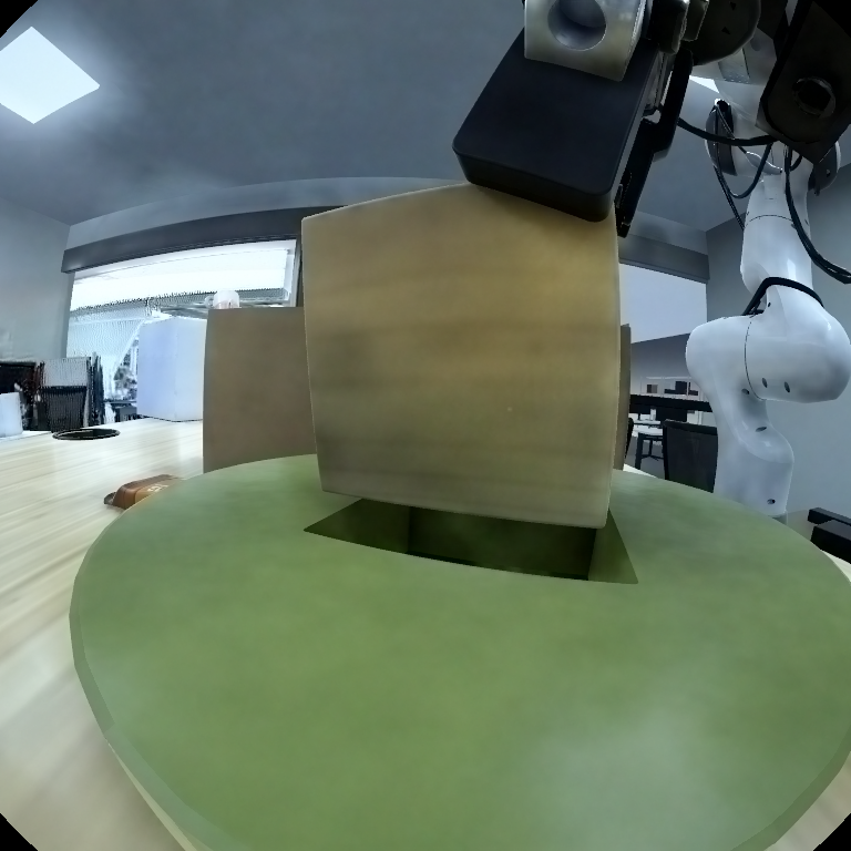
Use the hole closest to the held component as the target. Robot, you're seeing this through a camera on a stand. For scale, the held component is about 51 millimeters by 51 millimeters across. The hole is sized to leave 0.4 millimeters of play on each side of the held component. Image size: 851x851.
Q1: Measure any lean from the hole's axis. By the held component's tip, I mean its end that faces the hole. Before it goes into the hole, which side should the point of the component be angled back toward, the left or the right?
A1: It should be angled back toward the left.

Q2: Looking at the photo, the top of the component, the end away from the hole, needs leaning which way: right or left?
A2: right

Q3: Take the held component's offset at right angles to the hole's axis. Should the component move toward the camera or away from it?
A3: toward

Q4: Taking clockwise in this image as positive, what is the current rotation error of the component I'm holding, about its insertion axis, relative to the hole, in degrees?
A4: +4°

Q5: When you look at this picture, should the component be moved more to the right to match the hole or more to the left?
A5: right

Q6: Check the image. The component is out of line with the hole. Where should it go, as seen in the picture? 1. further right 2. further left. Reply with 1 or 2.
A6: 1

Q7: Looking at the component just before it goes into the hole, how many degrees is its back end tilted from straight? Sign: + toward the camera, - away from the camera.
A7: +9°

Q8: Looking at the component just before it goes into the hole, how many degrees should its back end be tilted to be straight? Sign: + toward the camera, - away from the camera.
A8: -9°

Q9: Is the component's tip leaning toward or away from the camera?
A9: It's leaning away from the camera.
